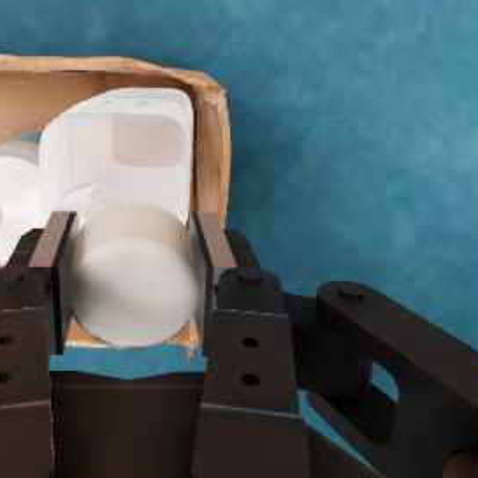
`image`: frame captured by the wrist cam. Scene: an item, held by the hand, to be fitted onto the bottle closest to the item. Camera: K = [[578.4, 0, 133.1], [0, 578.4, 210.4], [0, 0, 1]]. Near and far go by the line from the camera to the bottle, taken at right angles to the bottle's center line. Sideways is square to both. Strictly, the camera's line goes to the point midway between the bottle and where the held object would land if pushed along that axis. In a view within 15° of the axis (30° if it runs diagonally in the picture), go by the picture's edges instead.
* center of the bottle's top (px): (88, 240)
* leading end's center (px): (134, 255)
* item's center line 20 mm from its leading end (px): (132, 297)
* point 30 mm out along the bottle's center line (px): (64, 280)
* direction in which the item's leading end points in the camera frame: [0.02, -0.43, 0.90]
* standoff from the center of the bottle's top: 0.014 m
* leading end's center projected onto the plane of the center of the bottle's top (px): (139, 239)
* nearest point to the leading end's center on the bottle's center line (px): (78, 257)

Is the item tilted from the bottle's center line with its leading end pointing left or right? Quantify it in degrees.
left, 9 degrees

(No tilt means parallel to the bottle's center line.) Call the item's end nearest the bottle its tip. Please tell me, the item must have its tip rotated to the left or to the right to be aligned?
To the right.

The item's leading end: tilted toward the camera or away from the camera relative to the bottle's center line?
toward

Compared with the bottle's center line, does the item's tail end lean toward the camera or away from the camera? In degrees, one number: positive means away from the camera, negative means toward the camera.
6

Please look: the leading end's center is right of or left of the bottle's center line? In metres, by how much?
right, 0.013 m

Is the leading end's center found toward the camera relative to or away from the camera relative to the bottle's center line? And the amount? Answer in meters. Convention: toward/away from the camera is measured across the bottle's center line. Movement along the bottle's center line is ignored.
toward, 0.007 m
